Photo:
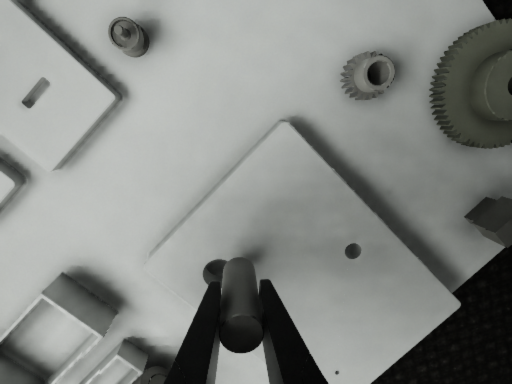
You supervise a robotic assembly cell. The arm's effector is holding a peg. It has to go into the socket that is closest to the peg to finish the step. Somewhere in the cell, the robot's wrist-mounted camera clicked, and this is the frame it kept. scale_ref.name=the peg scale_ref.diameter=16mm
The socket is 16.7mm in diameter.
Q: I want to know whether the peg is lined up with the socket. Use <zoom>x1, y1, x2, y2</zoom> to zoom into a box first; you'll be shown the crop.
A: <zoom>160, 200, 320, 360</zoom>
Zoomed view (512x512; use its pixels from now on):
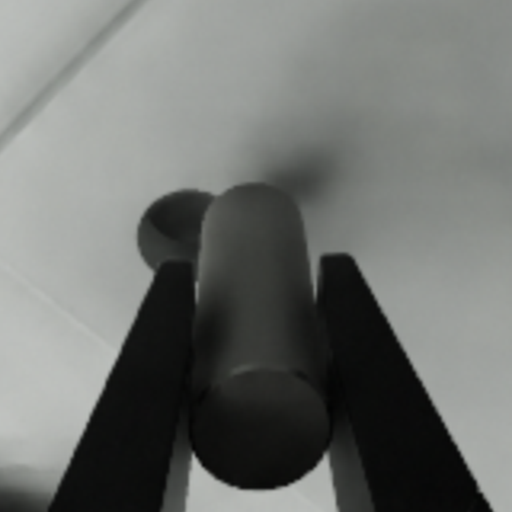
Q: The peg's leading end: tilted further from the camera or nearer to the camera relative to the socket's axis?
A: further
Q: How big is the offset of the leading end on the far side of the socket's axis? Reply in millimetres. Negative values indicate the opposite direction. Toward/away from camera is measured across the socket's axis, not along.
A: -5.9
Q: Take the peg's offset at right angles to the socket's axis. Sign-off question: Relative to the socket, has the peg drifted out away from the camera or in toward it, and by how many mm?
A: In toward the camera, 5.9 mm
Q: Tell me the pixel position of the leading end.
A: [252, 229]
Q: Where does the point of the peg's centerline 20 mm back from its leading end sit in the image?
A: [255, 294]
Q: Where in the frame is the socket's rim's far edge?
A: [188, 283]
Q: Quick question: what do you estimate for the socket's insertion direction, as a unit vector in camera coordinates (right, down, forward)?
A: [-0.08, -0.24, 0.97]
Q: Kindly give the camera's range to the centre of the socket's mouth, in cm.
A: 17.6 cm
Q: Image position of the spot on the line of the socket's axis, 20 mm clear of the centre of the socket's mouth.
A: [184, 303]
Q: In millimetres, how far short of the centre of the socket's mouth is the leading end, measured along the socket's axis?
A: 8.7 mm
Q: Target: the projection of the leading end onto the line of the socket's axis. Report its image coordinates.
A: [186, 264]
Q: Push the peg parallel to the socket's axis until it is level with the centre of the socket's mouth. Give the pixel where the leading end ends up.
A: [251, 203]
